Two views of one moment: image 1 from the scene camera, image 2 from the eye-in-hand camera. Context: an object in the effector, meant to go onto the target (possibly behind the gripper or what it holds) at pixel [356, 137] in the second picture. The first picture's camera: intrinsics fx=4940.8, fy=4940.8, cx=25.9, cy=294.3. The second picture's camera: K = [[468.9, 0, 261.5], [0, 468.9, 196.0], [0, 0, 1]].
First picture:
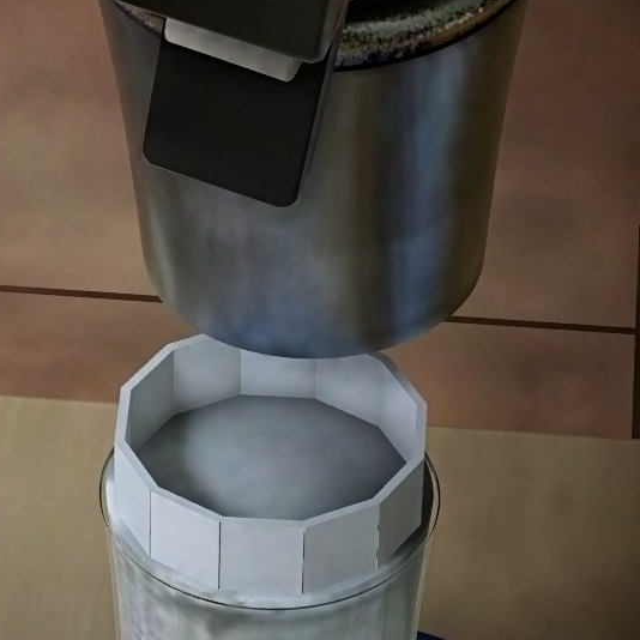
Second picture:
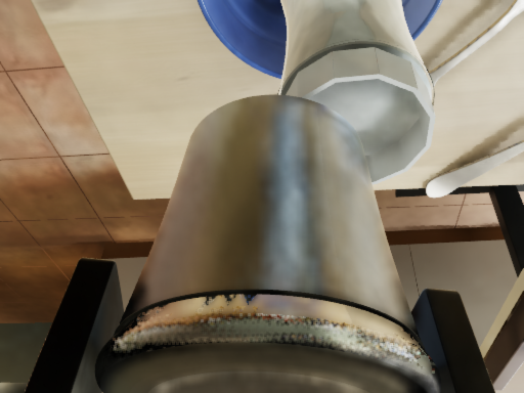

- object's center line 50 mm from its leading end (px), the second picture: (267, 341)
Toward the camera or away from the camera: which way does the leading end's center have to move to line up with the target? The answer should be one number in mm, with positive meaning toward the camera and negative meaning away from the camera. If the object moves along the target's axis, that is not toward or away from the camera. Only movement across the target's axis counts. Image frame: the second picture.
-3.5
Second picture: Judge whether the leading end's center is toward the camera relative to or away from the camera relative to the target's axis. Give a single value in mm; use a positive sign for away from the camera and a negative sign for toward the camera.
-3.5
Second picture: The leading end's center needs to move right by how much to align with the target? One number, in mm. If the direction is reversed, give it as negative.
23.0
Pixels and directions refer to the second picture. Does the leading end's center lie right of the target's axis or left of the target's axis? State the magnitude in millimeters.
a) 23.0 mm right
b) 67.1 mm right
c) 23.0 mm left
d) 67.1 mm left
c
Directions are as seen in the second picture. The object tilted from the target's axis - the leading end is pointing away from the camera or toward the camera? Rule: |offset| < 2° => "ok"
ok
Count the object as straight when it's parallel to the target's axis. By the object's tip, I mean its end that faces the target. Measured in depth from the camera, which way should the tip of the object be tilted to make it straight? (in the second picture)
Away from the camera
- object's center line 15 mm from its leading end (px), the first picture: (313, 165)
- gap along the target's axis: 12.6 mm
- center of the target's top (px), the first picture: (271, 422)
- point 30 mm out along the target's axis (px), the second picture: (366, 219)
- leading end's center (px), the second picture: (275, 163)
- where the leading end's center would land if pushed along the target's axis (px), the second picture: (276, 132)
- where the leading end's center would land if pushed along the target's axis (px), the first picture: (311, 319)
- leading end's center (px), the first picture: (313, 250)
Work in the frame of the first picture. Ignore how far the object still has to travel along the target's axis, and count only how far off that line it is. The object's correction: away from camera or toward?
Toward the camera.
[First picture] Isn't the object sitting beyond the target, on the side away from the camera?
Yes
